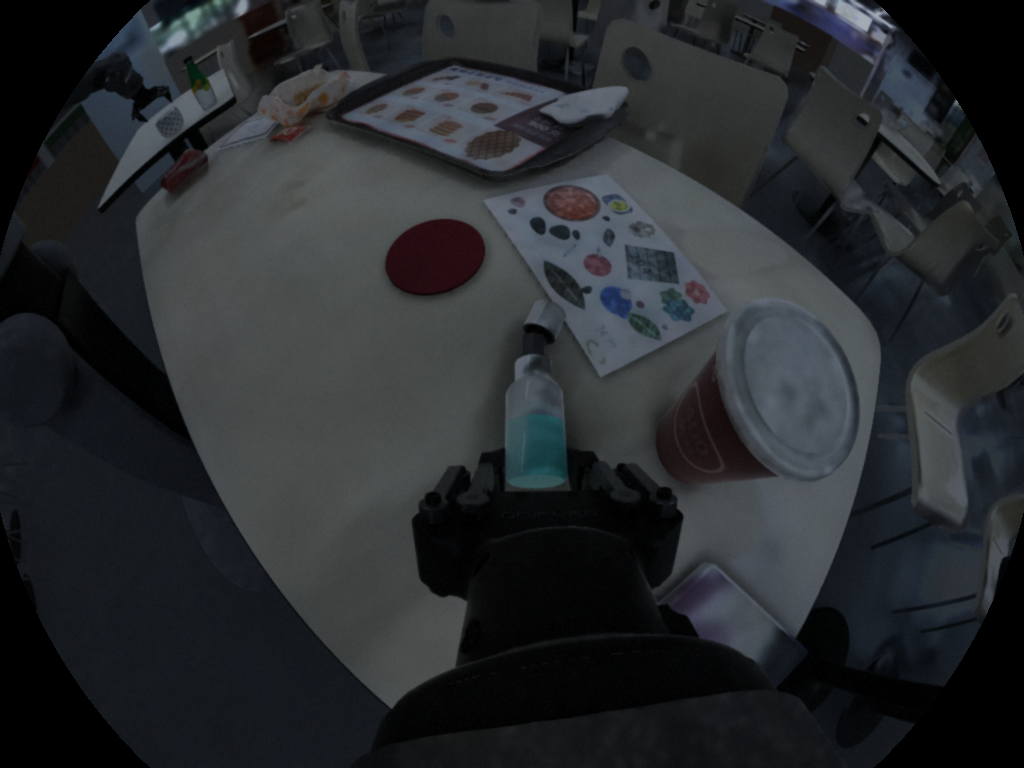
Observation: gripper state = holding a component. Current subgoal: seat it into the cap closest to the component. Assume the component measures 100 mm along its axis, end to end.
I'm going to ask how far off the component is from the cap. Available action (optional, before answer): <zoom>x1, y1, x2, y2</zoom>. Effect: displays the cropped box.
<zoom>450, 300, 570, 420</zoom>
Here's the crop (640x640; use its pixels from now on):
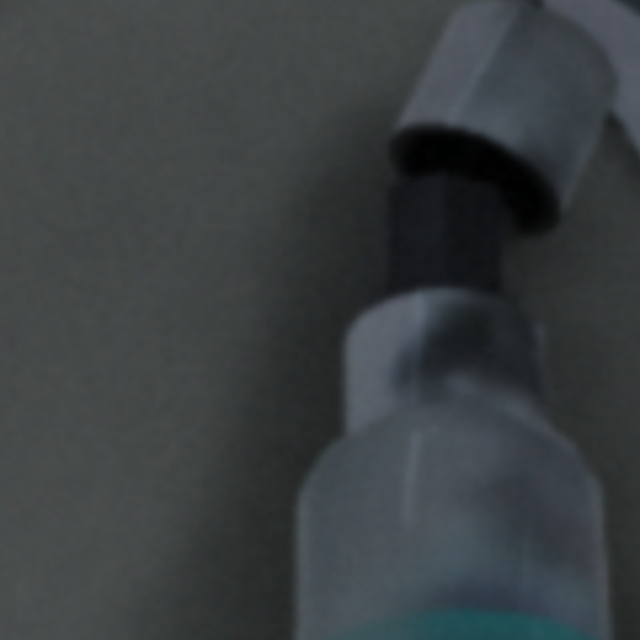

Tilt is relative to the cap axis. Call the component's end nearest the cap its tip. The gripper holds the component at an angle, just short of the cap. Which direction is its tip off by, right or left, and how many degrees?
Left, 22.4 degrees

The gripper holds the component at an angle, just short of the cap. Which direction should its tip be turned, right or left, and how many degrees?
Right, 22.4 degrees

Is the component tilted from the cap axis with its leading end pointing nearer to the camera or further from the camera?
further

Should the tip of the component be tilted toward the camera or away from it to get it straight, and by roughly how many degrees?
Toward the camera, 12.9°
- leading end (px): [440, 218]
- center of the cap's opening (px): [474, 181]
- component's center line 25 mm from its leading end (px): [445, 379]
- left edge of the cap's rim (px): [401, 146]
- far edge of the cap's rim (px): [457, 214]
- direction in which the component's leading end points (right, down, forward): [0.00, -0.87, 0.49]
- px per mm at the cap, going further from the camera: 3.5
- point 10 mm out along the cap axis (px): [444, 242]
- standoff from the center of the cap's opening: 6.9 mm
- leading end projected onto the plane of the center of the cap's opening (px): [460, 176]
